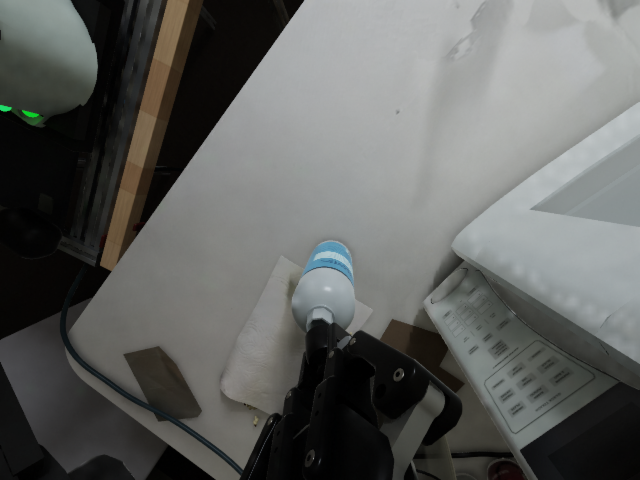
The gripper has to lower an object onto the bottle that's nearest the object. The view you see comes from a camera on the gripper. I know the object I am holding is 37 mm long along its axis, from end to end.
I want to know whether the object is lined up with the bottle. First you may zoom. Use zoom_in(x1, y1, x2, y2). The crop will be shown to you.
zoom_in(280, 280, 380, 380)
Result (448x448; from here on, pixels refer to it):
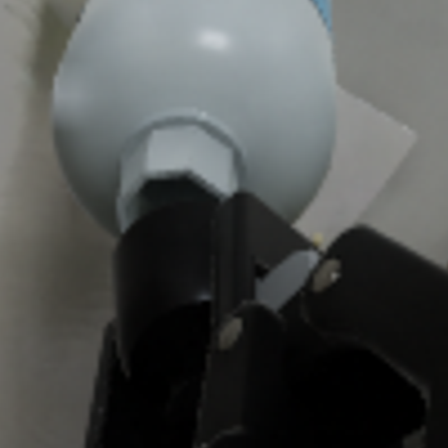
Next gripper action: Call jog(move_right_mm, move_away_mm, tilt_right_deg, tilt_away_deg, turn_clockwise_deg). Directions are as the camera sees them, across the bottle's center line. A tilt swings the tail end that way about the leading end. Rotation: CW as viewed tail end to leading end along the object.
jog(-3.2, -1.3, -14, -6, 0)
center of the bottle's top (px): (174, 221)
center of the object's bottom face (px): (186, 258)
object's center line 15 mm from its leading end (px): (198, 323)
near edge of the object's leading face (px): (198, 196)
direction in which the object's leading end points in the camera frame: [-0.13, -0.36, 0.92]
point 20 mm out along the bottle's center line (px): (162, 289)
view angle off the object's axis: 43°
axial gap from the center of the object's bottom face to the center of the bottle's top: 9 mm
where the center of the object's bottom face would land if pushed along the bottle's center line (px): (190, 230)
